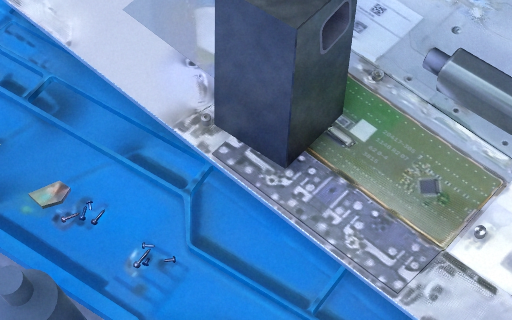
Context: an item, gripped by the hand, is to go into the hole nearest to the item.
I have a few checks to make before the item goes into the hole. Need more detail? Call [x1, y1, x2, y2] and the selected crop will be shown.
[212, 0, 512, 300]
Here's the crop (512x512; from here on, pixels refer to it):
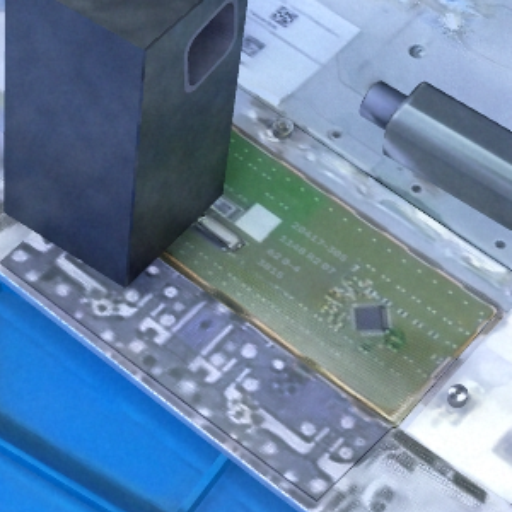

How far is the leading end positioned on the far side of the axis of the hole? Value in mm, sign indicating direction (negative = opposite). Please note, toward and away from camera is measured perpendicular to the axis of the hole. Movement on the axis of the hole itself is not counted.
+6.8

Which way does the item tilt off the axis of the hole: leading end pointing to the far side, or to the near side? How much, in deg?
Near side, 1 degree

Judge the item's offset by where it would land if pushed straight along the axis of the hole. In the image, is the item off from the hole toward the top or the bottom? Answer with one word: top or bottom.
top

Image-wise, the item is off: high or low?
High

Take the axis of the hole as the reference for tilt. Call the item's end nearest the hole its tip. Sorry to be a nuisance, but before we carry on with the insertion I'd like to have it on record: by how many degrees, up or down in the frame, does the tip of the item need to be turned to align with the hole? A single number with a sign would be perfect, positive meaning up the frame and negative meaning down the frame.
-2°
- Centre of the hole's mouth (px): (211,44)
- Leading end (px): (370,97)
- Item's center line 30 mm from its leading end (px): (476,160)
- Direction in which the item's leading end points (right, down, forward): [-0.77, -0.52, 0.37]
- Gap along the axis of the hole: 39.7 mm
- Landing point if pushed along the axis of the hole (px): (234,23)
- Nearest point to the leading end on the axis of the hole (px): (347,120)
